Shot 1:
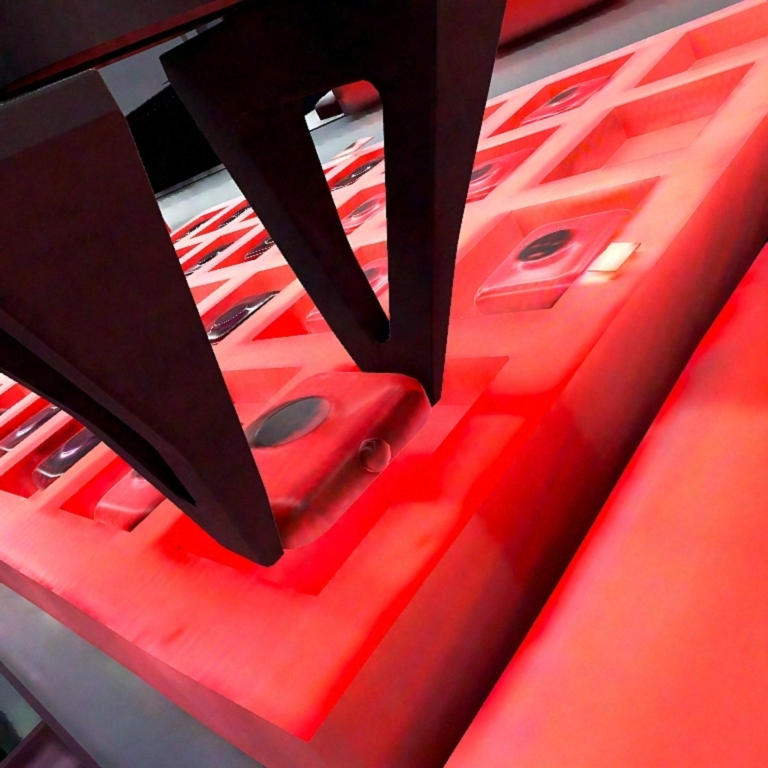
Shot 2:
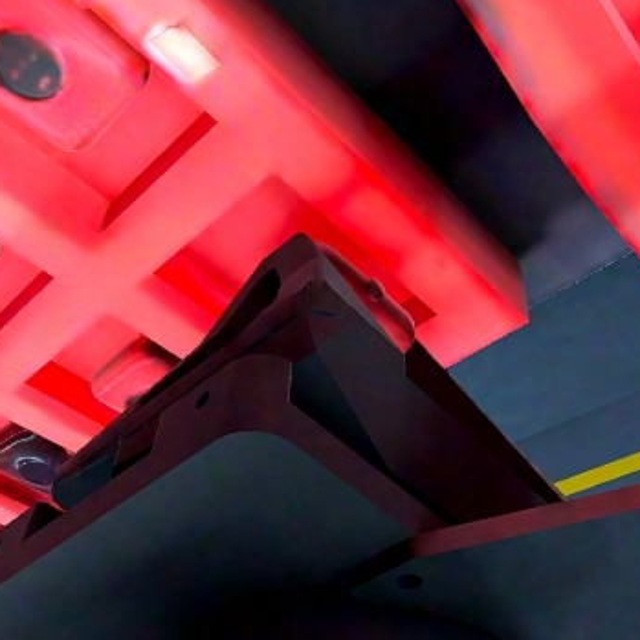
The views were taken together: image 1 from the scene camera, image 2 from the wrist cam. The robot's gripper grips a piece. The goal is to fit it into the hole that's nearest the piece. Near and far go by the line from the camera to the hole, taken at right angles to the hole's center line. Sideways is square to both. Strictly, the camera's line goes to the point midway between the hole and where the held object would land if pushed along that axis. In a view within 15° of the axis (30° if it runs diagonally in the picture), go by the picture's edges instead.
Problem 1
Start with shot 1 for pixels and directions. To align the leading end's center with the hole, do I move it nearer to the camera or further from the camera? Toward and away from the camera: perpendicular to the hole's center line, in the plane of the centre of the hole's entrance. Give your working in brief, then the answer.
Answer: Shot 1: leading end at [317, 465], hole at [342, 452]
Shot 2: leading end at [325, 313], hole at [297, 293]
Let g be the gap along the axis, d the offset away from shot 1's camera, and s the offset to the right in shot 1
s ≈ -5.2 mm
In shot 1 it looks 0.5 mm out along the axis: 0.89 g + 0.46 d + 0.01 s = 0.5
In shot 2 it looks 8.2 mm across the axis (right is positive): -0.92 d - 0.4 s = 8.2
Solving: g = 4.1 mm, d = -6.7 mm
Answer: further
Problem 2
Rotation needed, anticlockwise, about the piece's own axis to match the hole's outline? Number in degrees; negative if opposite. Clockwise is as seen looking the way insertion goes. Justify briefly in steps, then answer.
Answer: Across its leading end, its midline runs from [240, 542] to [382, 401]
Matched to the hole, that would run from [239, 541] to [384, 401]
So it's rolled about 1° anticlockwise
Answer: -1
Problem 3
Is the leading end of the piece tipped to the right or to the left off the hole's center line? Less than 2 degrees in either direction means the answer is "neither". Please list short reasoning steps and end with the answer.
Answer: Leading end at [317, 465]
10 mm back along its center line: [294, 423]
If it were straight, that would be at [290, 425]
The difference has a component of 4.7 px to the right
At about 5.54 px/mm, that's 4.7 / 5.54 = 0.8 mm
Its tail end leans asin(0.8 / 10) = 5° that way, so its leading end points to the left
Answer: left
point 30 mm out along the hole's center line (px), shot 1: [261, 330]
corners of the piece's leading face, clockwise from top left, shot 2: [225, 303], [315, 229], [424, 324], [333, 384]
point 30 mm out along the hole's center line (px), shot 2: [285, 378]
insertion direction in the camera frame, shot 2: [0.05, -0.72, 0.69]
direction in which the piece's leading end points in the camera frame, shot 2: [0.05, -0.65, 0.76]
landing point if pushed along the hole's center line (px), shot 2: [326, 303]
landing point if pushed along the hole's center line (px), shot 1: [328, 481]
